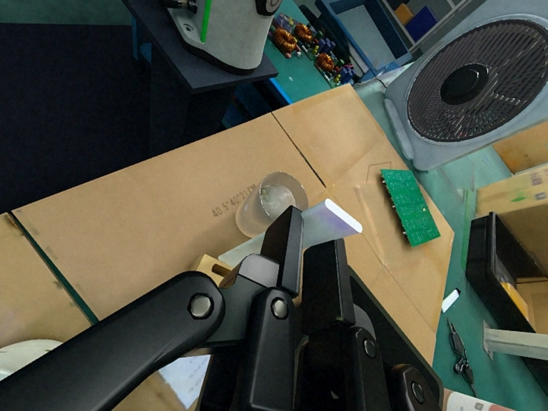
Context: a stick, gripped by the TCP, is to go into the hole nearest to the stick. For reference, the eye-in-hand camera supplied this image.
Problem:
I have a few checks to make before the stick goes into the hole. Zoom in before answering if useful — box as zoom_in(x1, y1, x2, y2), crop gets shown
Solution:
zoom_in(170, 220, 270, 320)
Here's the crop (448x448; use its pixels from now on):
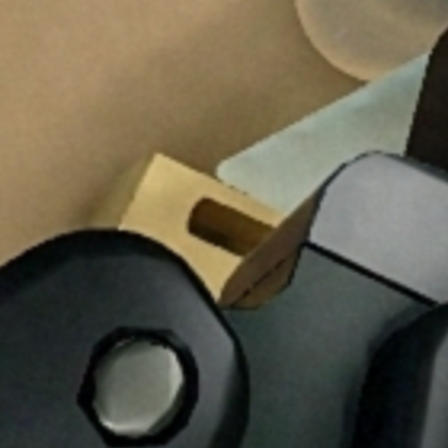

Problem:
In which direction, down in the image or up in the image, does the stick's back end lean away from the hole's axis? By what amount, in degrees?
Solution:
0°

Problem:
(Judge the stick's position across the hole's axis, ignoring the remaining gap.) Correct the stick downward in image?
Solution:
Yes

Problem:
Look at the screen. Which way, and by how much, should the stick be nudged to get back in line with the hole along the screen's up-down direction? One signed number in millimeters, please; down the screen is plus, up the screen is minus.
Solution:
+8.1 mm

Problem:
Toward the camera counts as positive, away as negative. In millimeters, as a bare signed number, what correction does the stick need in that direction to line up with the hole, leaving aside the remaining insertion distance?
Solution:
-3.0

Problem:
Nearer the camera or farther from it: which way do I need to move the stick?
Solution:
Farther from it.

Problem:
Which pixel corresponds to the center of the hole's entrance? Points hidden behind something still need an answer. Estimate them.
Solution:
(240, 234)

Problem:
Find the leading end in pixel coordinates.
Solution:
(258, 190)

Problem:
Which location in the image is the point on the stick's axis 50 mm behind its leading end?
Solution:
(345, 158)

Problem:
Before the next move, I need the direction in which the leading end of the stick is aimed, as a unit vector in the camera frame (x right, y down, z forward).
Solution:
[-0.48, 0.33, 0.81]

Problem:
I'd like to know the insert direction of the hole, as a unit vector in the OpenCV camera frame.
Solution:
[-0.50, 0.34, 0.80]

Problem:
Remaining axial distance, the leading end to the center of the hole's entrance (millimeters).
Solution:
28.4 mm

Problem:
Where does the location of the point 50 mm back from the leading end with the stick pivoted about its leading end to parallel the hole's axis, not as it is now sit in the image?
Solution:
(350, 156)

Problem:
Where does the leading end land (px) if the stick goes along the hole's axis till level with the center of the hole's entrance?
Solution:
(220, 203)

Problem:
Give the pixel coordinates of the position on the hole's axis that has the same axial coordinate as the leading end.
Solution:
(280, 223)
